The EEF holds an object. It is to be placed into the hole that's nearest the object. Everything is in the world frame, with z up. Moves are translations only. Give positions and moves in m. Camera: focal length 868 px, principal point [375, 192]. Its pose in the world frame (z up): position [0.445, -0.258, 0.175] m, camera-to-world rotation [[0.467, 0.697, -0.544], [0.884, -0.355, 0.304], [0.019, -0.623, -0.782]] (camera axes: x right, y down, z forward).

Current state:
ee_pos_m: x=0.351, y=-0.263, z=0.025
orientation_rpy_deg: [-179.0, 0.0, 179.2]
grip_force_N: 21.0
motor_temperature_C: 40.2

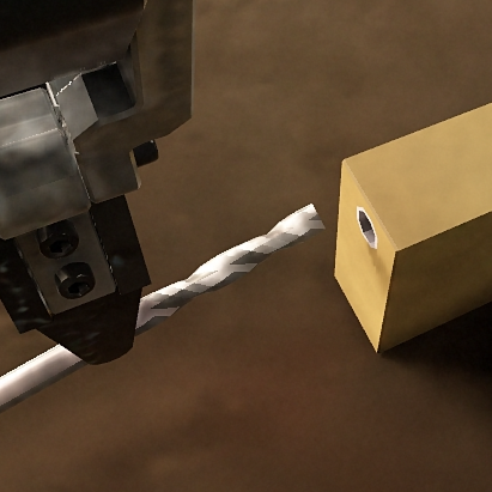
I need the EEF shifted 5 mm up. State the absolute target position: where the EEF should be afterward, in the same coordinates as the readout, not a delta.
x=0.351, y=-0.263, z=0.030
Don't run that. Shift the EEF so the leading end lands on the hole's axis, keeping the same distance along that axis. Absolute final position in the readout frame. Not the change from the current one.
x=0.358, y=-0.263, z=0.025
